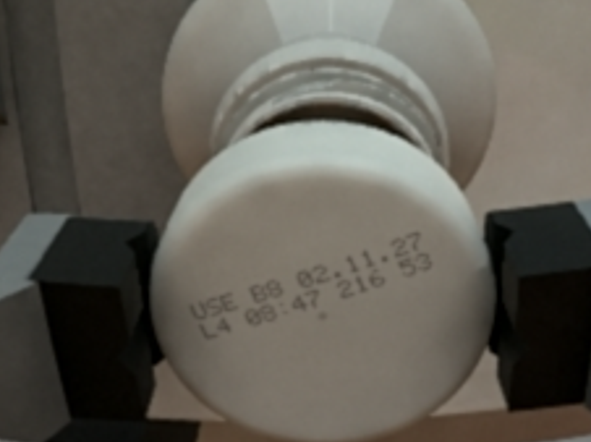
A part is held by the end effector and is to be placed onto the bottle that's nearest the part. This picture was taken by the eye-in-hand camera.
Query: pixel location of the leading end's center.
[323, 268]

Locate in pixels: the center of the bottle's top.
[328, 197]

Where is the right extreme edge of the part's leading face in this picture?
[480, 266]

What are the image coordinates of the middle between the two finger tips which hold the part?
[322, 265]

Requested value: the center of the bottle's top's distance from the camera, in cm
12.1 cm

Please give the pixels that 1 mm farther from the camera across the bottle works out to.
5.8

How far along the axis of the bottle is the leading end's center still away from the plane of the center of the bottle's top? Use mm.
23.3 mm

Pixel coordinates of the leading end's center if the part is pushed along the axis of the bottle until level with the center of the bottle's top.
[324, 186]

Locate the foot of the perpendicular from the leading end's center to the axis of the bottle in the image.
[327, 281]

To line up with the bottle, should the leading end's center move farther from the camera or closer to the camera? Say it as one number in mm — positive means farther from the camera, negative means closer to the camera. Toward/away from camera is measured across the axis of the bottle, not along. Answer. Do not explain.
1.8

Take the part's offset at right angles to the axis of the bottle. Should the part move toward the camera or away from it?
away

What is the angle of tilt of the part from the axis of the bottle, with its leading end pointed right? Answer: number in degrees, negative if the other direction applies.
-0.1

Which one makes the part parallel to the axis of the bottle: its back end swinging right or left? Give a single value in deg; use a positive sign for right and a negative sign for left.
-0.1

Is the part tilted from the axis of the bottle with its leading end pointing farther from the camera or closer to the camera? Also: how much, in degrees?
5.8° farther

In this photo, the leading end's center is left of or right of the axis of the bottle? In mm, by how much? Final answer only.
0.6 mm left
